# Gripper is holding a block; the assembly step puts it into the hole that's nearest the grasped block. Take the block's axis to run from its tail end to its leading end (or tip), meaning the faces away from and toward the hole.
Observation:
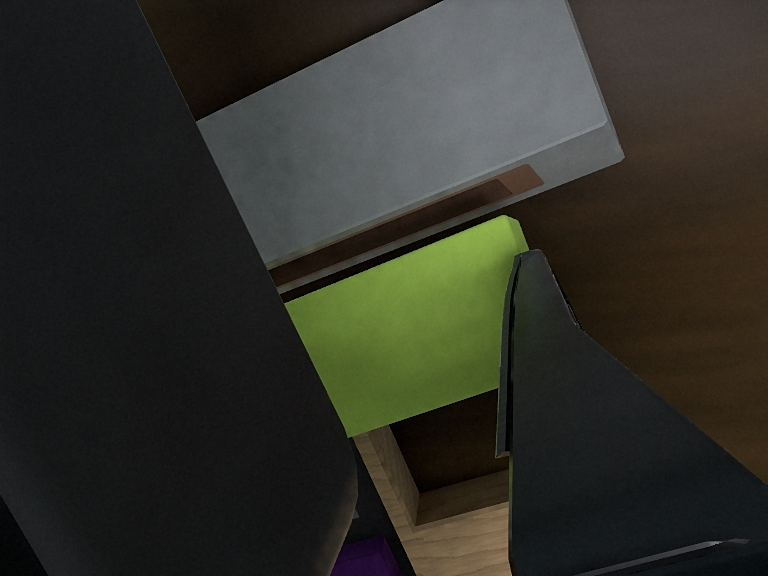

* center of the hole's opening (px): (375, 237)
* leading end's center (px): (372, 272)
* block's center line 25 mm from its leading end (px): (416, 401)
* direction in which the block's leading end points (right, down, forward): [-0.32, -0.94, 0.12]
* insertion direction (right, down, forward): [-0.25, -0.93, 0.26]
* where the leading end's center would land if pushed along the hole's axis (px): (358, 219)

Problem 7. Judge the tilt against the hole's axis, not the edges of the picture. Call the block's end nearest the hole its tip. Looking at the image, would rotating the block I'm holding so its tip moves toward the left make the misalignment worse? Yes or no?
Yes

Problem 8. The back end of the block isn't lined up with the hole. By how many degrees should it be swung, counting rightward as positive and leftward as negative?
-4°

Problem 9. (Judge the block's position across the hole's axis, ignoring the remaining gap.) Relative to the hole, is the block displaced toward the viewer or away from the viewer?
Toward the viewer

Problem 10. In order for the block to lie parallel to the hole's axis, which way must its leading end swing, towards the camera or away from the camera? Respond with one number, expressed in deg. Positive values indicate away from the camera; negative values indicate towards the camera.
+8

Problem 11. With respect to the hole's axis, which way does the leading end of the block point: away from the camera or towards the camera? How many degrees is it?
towards, 8 degrees
